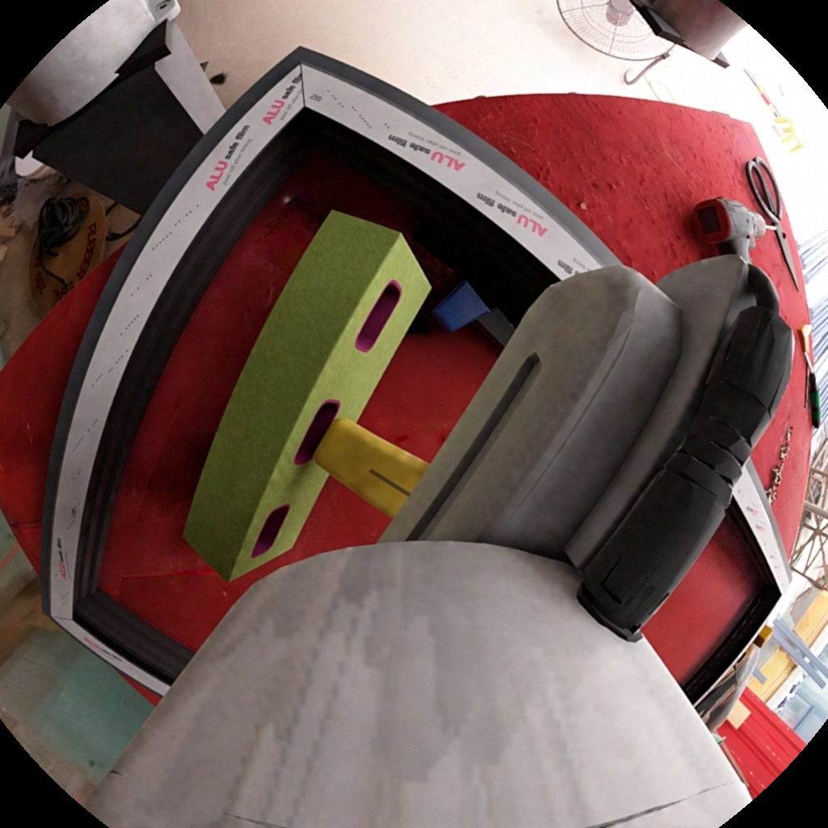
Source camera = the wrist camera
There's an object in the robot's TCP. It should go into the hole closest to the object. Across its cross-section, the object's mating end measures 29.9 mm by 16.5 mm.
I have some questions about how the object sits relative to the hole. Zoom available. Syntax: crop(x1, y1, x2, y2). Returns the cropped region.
crop(250, 370, 430, 550)
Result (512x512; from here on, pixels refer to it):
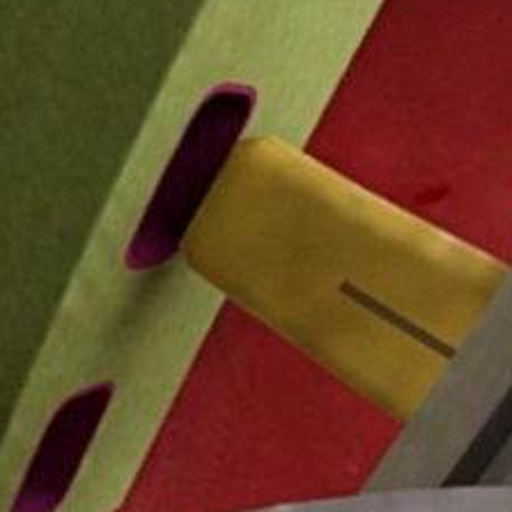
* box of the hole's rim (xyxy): [131, 91, 251, 261]
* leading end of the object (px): (215, 191)
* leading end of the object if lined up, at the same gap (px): (208, 190)
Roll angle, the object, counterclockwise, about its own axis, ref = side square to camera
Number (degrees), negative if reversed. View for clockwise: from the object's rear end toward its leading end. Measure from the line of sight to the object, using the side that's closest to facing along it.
11
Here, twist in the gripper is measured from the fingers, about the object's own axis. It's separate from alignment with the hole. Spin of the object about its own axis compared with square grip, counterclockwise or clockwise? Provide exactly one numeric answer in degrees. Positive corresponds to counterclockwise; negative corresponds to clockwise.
-8
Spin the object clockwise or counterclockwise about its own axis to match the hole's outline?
counterclockwise
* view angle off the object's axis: 79°
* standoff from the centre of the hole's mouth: 4.0 mm
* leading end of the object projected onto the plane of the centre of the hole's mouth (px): (197, 179)
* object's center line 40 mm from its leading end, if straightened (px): (404, 317)
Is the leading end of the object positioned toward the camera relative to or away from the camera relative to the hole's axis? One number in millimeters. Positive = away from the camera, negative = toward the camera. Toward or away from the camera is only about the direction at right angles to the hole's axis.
2.6
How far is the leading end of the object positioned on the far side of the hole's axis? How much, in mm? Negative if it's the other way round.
2.6
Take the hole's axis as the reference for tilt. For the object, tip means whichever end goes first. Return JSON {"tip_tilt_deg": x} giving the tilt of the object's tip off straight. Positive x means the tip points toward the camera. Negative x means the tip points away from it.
{"tip_tilt_deg": 12}
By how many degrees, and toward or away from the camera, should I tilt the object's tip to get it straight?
12 degrees, away from the camera.
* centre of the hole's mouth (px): (191, 177)
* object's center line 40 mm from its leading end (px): (409, 316)
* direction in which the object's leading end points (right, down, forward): [-0.85, -0.53, 0.02]
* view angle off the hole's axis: 66°
